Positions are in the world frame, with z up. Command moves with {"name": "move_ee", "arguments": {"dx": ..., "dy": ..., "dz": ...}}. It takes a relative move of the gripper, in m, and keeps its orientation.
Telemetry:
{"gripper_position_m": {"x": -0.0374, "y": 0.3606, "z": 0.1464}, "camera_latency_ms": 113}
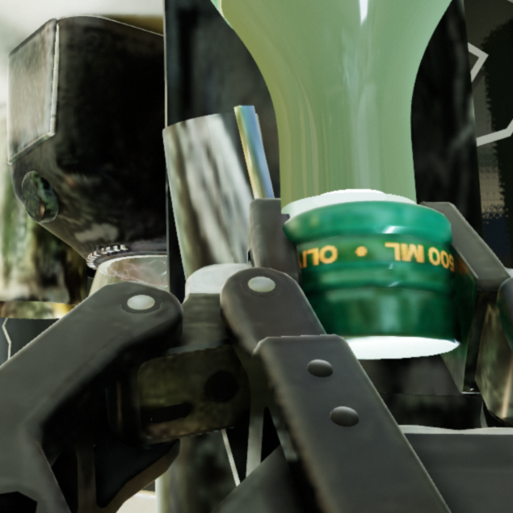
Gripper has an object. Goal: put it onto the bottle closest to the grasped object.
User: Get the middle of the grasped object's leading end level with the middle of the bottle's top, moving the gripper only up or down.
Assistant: {"name": "move_ee", "arguments": {"dx": 0.0000, "dy": 0.0000, "dz": -0.0028}}
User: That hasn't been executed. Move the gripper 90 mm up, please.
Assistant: {"name": "move_ee", "arguments": {"dx": 0.0000, "dy": 0.0000, "dz": 0.0900}}
